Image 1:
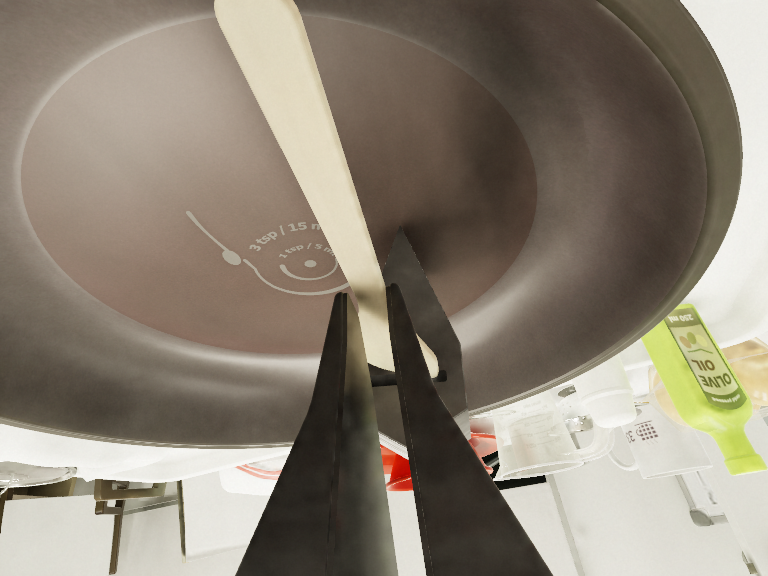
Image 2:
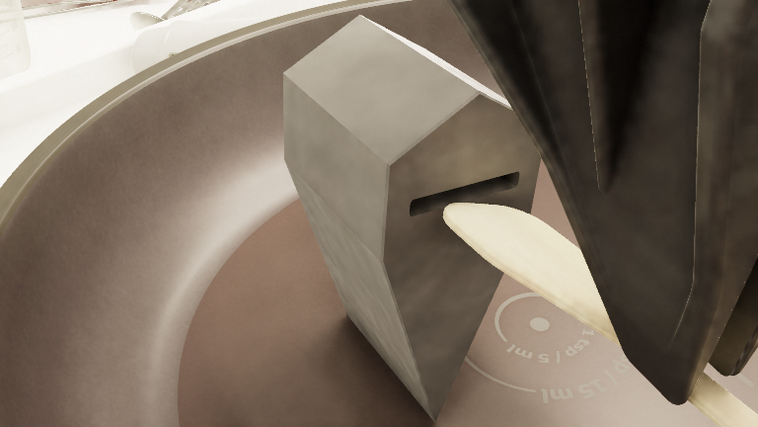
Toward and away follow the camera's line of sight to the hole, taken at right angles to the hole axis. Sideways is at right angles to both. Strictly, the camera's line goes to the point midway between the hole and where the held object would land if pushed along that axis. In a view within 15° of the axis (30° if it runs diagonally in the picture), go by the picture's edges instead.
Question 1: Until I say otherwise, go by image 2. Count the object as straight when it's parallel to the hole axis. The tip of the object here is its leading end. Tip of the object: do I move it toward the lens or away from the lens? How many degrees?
Toward the lens, 2.6°
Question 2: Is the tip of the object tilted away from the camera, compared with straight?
Yes
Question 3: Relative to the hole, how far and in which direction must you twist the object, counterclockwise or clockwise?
Twist it 17.4° counterclockwise.
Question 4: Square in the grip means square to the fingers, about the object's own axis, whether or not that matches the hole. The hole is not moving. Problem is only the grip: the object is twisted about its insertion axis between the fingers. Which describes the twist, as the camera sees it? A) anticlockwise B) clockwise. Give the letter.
B
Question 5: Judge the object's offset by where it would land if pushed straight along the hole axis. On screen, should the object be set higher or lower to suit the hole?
higher
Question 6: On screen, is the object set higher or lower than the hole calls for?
lower
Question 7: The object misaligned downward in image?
Yes
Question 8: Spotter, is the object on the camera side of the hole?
No
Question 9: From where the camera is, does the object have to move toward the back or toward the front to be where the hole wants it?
front
